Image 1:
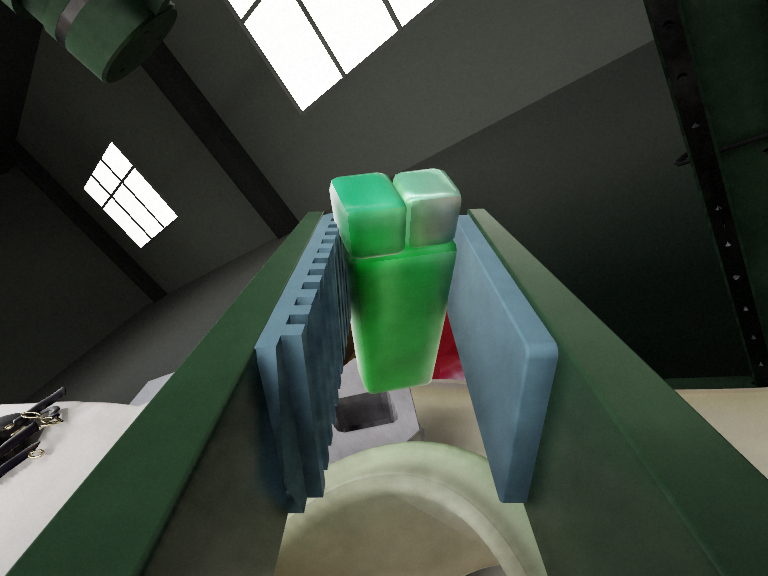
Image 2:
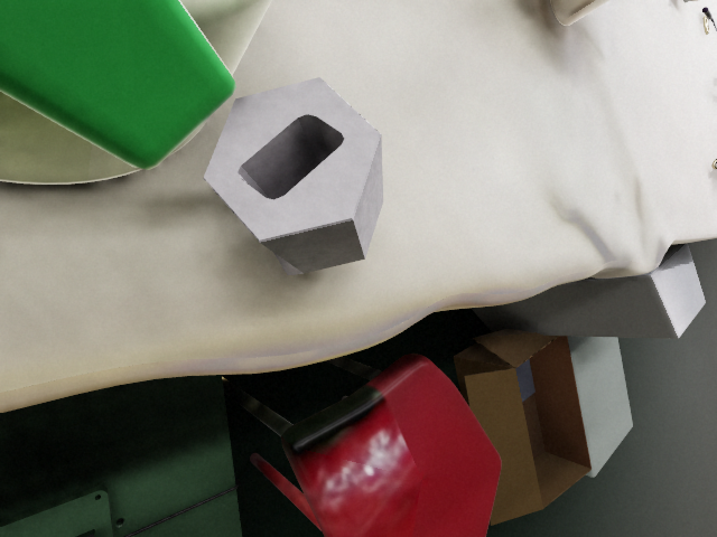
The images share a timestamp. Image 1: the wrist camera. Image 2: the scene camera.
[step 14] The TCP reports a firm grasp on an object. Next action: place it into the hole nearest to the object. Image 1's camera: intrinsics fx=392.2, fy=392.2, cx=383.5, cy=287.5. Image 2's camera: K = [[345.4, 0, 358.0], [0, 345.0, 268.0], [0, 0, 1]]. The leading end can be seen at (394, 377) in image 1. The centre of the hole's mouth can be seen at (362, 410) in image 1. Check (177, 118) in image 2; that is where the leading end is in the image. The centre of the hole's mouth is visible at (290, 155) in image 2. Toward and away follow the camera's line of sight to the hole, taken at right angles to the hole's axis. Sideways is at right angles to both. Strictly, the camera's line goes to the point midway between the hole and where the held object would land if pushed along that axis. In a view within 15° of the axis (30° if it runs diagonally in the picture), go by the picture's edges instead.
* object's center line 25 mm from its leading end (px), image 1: (396, 340)
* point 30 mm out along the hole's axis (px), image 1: (351, 379)
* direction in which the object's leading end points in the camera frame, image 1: [0.00, 0.58, 0.81]
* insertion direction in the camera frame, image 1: [0.07, 0.59, 0.81]
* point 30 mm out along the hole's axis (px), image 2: (239, 61)
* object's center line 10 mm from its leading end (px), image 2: (129, 76)
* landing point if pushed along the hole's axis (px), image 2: (245, 188)
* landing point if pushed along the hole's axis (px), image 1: (398, 406)

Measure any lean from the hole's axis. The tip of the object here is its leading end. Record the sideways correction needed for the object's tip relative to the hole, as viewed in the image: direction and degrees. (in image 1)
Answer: Right, 4°

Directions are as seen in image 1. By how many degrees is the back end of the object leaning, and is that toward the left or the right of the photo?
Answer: 4°, toward the right.

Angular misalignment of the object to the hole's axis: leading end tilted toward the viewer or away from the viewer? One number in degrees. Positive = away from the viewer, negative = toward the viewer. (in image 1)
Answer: 1

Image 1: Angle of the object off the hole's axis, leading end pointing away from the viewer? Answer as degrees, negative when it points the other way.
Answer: 1

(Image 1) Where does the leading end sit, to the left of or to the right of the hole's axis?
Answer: right

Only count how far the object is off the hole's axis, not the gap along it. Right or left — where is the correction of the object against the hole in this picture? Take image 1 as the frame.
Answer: Left

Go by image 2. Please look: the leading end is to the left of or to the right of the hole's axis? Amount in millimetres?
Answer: 13.6 mm left
